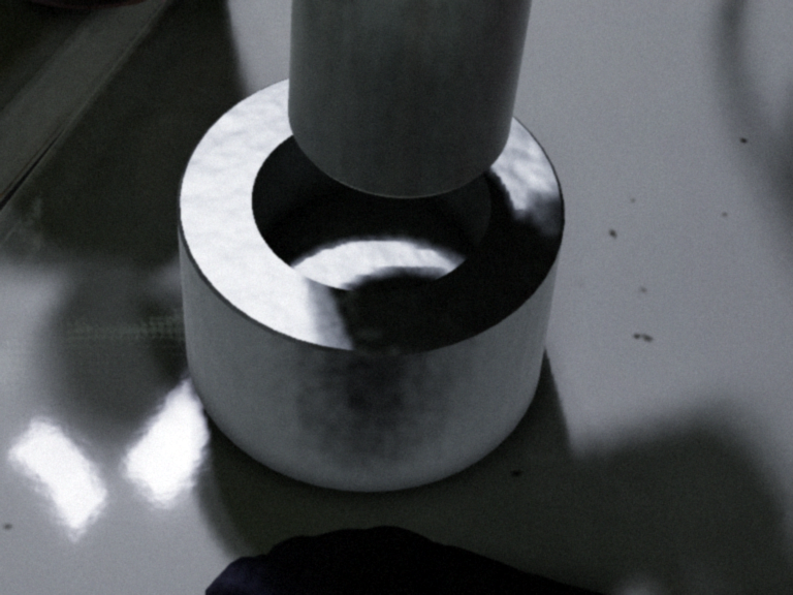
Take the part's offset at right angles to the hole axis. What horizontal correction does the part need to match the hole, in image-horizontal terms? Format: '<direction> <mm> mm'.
left 4.5 mm

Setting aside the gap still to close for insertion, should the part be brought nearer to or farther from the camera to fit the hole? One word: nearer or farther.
nearer

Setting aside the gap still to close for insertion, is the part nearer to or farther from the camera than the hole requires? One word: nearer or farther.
farther
